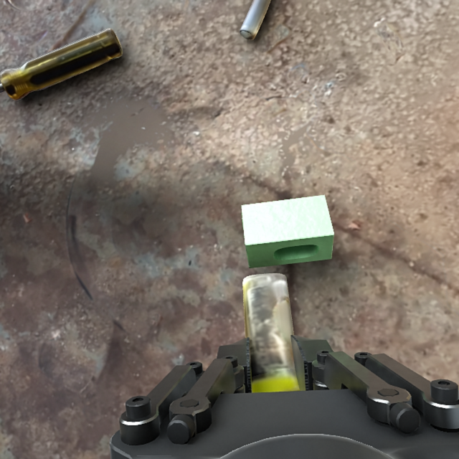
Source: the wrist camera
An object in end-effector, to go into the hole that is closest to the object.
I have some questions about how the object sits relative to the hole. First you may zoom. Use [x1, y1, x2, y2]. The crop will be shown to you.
[150, 199, 410, 459]
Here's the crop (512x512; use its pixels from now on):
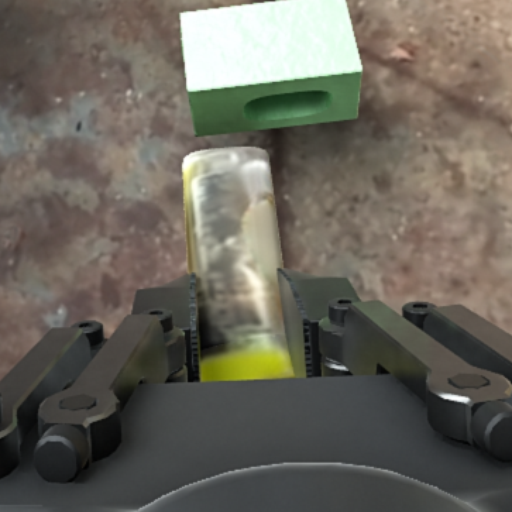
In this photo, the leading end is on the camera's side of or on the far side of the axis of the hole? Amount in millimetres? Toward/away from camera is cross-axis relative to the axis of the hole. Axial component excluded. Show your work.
Leading end at (224, 158), hole at (287, 105)
Gap along the axis ≈ 11.0 mm
Pushed straight in, it lands at (220, 125)
Its miss has a component of 10.4 px away from the camera
Scale that way ≈ 1.9 px/mm
Offset = 10.4 / 1.9 = 5.5 mm
Answer: 5.5 mm to the far side
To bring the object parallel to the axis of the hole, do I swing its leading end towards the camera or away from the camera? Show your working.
Leading end at (224, 158)
50 mm back along its center line: (241, 320)
If it were straight, that would be at (244, 330)
The difference has a component of 8.8 px towards the camera
At about 1.47 px/mm, that's 8.8 / 1.47 = 6.0 mm
Its rear end leans asin(6.0 / 50) = 7° that way, so its leading end points away from the camera
Answer: Towards
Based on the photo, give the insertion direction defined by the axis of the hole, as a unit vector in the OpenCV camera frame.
[-0.06, -0.79, 0.61]
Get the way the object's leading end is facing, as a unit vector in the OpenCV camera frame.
[-0.03, -0.72, 0.69]
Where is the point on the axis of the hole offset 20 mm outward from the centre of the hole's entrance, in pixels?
(298, 166)
